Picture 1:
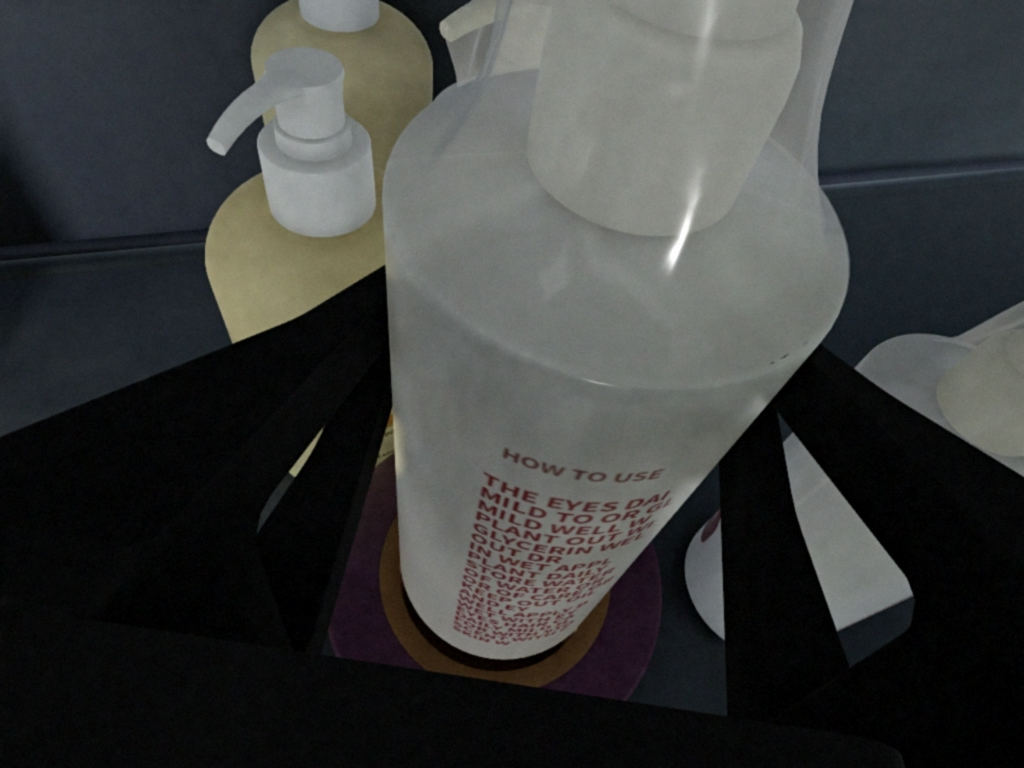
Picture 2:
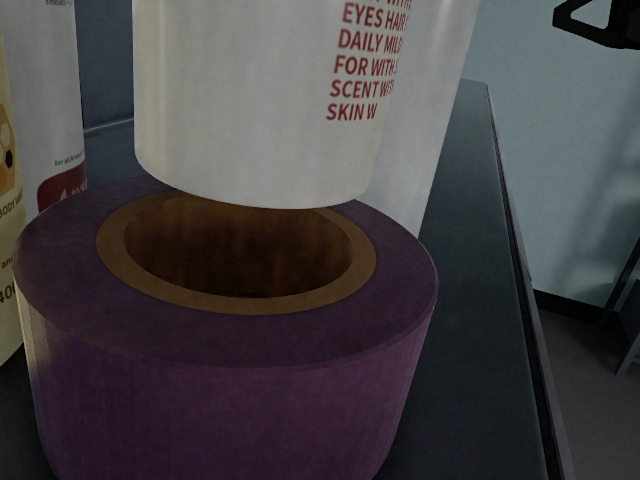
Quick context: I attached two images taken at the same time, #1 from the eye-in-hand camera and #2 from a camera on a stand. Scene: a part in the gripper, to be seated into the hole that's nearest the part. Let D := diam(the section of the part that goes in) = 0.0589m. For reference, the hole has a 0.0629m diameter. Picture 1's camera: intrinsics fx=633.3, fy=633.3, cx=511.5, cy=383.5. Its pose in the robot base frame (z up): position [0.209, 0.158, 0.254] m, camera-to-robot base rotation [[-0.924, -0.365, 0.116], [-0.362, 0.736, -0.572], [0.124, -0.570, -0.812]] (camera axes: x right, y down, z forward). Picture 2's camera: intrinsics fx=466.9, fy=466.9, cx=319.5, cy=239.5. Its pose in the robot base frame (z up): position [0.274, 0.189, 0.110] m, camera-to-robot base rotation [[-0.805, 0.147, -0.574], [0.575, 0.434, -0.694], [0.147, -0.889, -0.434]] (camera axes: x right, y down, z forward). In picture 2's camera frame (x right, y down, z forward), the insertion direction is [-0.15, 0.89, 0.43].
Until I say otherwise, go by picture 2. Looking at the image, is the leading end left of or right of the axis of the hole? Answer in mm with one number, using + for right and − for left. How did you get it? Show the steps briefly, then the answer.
Leading end at (258, 165), hole at (244, 235)
Gap along the axis ≈ 21.7 mm
Pushed straight in, it lands at (251, 240)
Its miss has a component of 7.6 px right
Scale that way ≈ 3.62 px/mm
Offset = 7.6 / 3.62 = 2.1 mm
Answer: 2.1

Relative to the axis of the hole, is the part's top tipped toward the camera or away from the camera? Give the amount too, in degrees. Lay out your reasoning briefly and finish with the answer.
If it were straight, the part would be seen about 72° from end-on
It's seen about 72° from end-on
Its top leans 72 - 72 = 0°
Answer: 0 deg

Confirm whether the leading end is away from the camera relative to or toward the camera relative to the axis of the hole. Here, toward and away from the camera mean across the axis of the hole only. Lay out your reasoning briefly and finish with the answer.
Picture 2: leading end at (258, 165), hole at (244, 235)
Picture 1: leading end at (501, 554), hole at (497, 567)
Let g be the gap along the axis, d the offset away from picture 2's camera, and s the offset to the right in picture 2
s ≈ 2.1 mm
In picture 2 it looks 18.2 mm out along the axis: 0.9 g + 0.44 d = 18.2
In picture 1 it looks 3.9 mm out along the axis: 0.34 g + 0.77 d - 0.54 s = 3.9
Solving: g = 21.7 mm, d = -3.1 mm
Answer: Toward

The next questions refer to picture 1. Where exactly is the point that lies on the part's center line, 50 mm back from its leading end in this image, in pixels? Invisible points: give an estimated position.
(526, 479)

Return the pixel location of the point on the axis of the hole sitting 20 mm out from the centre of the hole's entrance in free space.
(504, 545)

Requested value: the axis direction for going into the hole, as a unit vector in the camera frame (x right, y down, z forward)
[-0.12, 0.57, 0.81]

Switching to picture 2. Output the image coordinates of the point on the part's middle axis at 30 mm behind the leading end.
(271, 40)

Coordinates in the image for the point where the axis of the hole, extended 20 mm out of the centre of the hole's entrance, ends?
(249, 167)

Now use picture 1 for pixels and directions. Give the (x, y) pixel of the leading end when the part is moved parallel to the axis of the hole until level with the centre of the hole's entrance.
(494, 577)

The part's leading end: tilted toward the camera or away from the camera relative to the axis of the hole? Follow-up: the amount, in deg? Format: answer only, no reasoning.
0 deg

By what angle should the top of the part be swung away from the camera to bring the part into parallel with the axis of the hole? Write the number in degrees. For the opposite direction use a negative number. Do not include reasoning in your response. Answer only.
0
